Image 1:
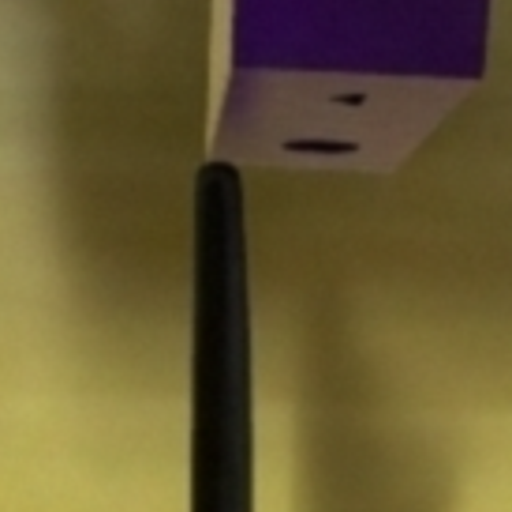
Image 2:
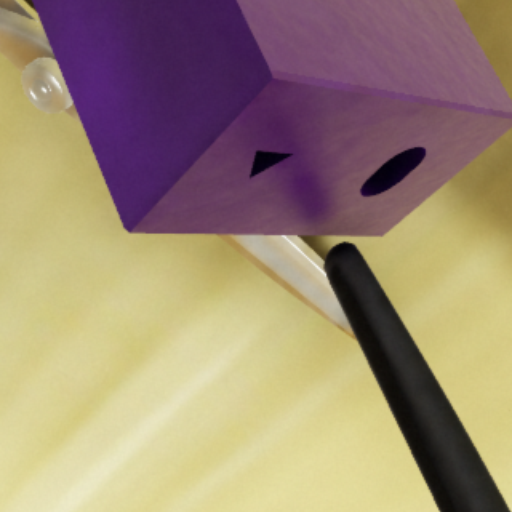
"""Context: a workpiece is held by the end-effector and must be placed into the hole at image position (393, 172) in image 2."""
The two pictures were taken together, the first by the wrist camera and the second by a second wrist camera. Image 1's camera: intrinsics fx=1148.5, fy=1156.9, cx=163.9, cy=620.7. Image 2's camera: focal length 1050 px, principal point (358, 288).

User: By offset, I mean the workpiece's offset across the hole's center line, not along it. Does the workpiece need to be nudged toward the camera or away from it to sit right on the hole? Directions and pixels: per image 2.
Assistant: Toward it
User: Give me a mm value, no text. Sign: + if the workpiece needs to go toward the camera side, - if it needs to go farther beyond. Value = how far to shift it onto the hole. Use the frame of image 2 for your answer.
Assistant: 5.8
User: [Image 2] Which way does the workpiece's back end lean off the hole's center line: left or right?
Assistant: Right
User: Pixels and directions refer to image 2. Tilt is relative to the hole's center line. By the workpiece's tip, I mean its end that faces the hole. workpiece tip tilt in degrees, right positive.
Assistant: -2.2
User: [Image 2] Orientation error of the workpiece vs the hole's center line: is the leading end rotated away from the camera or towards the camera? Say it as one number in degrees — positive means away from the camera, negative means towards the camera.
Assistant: 2.6
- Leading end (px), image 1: (217, 161)
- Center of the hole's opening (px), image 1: (320, 146)
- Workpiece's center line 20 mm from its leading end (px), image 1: (220, 374)
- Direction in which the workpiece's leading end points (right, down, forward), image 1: [-0.02, -0.99, -0.14]
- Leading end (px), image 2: (334, 248)
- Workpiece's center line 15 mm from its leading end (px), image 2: (406, 383)
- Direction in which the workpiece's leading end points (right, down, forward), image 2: [-0.44, -0.82, 0.37]
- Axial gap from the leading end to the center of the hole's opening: 1.7 mm
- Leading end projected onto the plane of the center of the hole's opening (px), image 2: (327, 232)
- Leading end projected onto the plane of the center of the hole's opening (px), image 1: (218, 142)
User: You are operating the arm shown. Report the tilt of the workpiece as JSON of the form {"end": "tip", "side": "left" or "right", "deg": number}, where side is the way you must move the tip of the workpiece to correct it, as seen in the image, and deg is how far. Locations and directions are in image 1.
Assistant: {"end": "tip", "side": "right", "deg": 3.4}
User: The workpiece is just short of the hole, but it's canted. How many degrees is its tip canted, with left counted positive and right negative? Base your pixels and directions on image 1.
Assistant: +3.4°
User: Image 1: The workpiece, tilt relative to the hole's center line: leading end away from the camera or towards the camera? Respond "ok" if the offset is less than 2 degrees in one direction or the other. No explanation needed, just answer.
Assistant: ok
